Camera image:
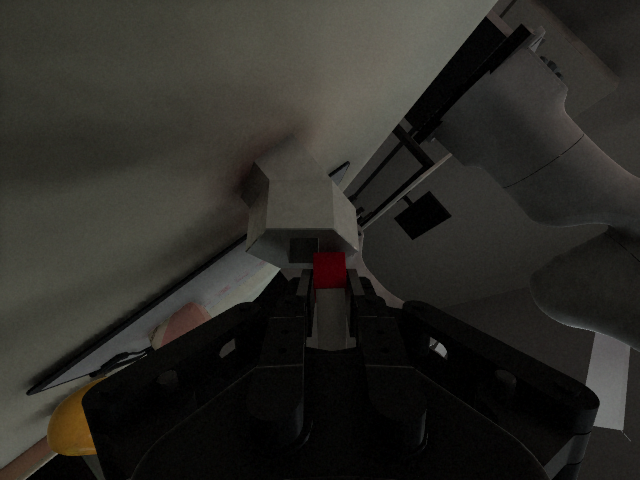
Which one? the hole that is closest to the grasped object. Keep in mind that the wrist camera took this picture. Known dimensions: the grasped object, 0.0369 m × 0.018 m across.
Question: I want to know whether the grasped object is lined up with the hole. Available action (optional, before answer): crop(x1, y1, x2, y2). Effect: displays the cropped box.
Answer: crop(240, 230, 400, 390)
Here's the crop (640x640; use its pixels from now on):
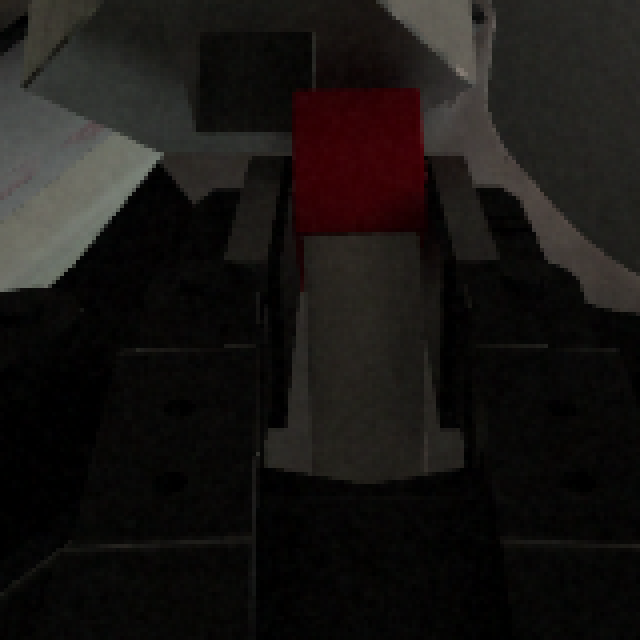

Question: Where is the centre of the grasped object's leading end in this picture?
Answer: (353, 134)

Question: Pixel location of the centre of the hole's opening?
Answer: (249, 88)

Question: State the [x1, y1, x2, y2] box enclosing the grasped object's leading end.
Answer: [291, 85, 420, 173]

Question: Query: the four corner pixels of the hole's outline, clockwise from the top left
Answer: (170, 32), (316, 31), (313, 132), (196, 133)

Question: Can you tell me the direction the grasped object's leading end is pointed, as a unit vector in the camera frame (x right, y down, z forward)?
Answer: [-0.02, -0.90, 0.43]

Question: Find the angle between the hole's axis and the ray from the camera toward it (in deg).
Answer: 67

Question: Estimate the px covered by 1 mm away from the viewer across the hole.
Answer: 2.6

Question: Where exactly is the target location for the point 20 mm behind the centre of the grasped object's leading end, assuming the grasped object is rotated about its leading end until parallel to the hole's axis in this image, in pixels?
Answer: (357, 261)

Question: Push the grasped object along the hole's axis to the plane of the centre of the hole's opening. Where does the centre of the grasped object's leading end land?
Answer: (352, 116)

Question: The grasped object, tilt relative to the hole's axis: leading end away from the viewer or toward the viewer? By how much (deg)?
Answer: 1° away

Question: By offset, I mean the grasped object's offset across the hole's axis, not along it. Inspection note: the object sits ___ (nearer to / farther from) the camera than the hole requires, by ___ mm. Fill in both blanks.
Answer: Farther from, 11.8 mm

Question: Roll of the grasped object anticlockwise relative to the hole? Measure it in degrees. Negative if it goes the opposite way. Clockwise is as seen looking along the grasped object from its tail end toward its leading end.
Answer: +1

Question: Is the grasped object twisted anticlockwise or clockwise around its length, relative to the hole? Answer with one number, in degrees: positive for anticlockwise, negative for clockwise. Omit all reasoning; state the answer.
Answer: +1

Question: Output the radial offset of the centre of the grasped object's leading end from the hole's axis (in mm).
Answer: 19.5
